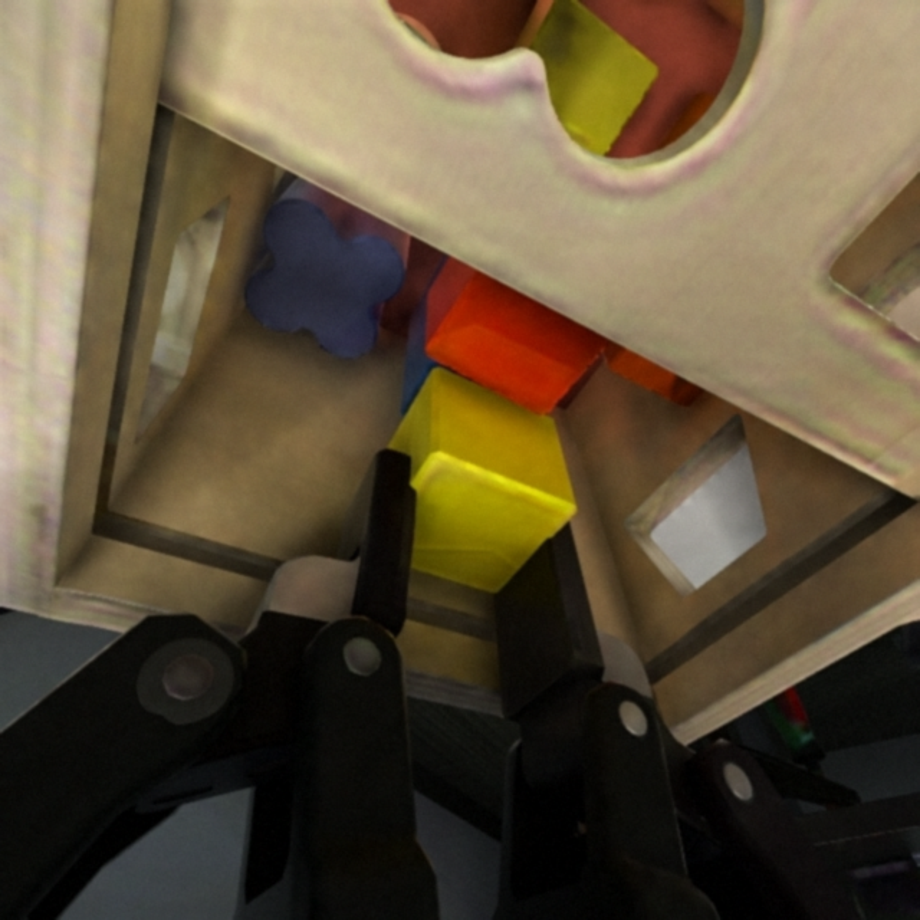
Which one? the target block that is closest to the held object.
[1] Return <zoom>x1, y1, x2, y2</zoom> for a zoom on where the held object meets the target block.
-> <zoom>250, 300, 620, 670</zoom>
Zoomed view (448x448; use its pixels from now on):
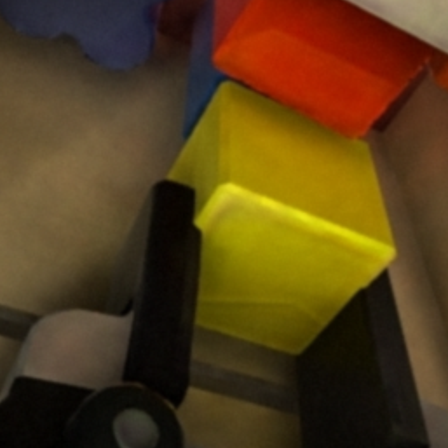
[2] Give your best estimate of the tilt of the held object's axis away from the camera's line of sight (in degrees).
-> 39
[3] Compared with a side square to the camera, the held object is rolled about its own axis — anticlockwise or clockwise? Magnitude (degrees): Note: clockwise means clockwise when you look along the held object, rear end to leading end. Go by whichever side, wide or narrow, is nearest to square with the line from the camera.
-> 31 deg clockwise
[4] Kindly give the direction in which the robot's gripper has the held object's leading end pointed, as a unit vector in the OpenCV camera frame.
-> [-0.02, -0.66, 0.75]
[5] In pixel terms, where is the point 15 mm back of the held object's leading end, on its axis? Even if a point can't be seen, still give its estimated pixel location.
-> (262, 225)
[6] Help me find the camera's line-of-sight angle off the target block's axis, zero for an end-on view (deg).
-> 33
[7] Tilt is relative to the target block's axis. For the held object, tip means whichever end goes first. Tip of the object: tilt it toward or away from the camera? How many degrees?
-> Away, 2°
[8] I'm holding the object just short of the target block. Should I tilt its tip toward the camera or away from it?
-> Away from the camera.
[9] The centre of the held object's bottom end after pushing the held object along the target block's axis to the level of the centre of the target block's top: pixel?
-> (256, 108)
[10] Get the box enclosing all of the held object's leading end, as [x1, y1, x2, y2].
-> [153, 75, 373, 245]
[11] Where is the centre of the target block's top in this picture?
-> (271, 117)
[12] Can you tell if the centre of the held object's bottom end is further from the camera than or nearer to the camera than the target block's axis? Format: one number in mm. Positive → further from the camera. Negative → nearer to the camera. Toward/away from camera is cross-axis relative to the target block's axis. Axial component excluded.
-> -2.4
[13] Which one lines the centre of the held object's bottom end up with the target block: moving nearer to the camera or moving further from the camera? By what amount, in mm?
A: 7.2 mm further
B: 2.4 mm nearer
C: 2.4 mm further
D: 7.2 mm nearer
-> C
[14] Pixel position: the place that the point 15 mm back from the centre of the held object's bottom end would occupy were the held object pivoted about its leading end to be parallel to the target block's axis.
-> (263, 223)
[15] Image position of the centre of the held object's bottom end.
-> (260, 170)
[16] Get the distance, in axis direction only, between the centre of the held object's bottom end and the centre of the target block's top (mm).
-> 21.4
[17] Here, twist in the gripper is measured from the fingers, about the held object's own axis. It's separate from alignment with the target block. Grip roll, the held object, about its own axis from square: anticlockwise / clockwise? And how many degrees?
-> 0 deg
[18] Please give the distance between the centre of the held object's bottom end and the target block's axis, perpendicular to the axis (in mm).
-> 3.8
